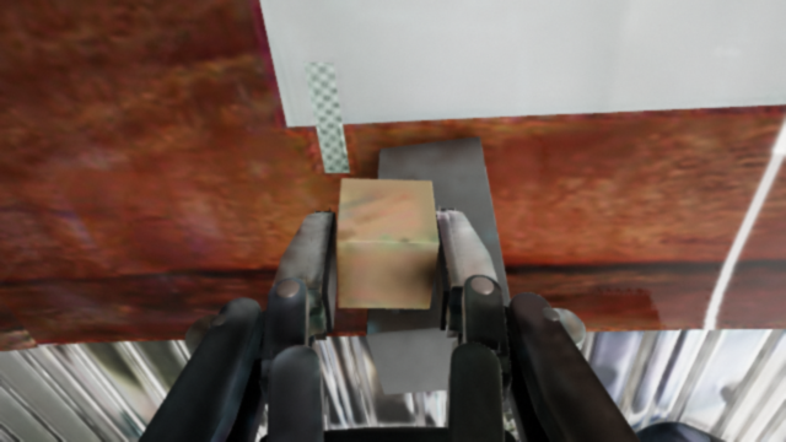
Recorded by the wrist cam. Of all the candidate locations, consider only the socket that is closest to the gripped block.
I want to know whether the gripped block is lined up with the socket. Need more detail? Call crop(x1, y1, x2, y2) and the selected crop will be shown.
crop(230, 120, 550, 440)
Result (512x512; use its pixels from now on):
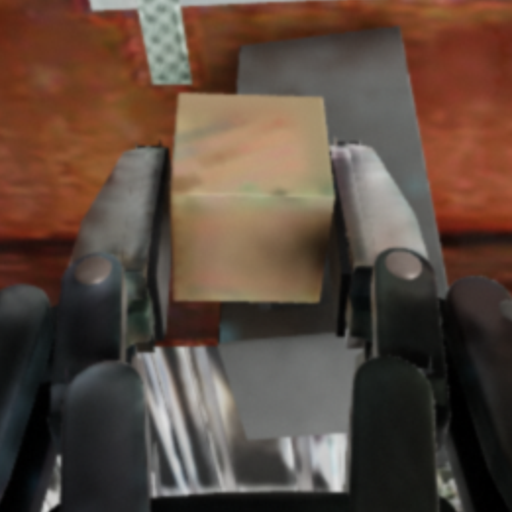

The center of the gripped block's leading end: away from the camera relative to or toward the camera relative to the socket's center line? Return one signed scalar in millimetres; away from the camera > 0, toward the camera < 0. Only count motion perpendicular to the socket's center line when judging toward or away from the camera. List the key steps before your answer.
Leading end at x=245, y=247, socket at x=329, y=247
Gap along the axis ≈ 10.1 mm
Pushed straight in, it lands at x=253, y=278
Its miss has a component of 15.0 px toward the camera
Scale that way ≈ 3.32 px/mm
Offset = 15.0 / 3.32 = 4.5 mm
Answer: -4.5

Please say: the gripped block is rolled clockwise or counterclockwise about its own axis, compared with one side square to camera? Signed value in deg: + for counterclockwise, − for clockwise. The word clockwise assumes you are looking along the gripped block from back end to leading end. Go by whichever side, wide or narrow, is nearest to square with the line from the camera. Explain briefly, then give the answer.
Across its leading end, its midline runs from x=176, y=246 to x=314, y=249
Square to the camera, that would run from x=176, y=243 to x=314, y=251
So it's rolled about 3° counterclockwise
Answer: 3

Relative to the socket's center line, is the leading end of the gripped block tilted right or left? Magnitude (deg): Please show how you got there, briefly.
Leading end at x=245, y=247
20 mm back along its center line: x=249, y=179
If it were straight, that would be at x=228, y=179
The difference has a component of 20.7 px right
At about 5.02 px/mm, that's 20.7 / 5.02 = 4.1 mm
Its back end leans asin(4.1 / 20) = 12° that way, so its leading end points left
Answer: Left, 12°

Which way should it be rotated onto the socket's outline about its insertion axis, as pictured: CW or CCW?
CW

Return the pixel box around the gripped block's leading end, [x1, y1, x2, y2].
[172, 197, 319, 303]

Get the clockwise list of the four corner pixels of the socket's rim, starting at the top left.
x=261, y=205, x=394, y=191, x=408, y=296, x=258, y=310

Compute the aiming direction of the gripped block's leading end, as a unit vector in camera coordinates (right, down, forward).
[-0.05, 0.74, 0.67]
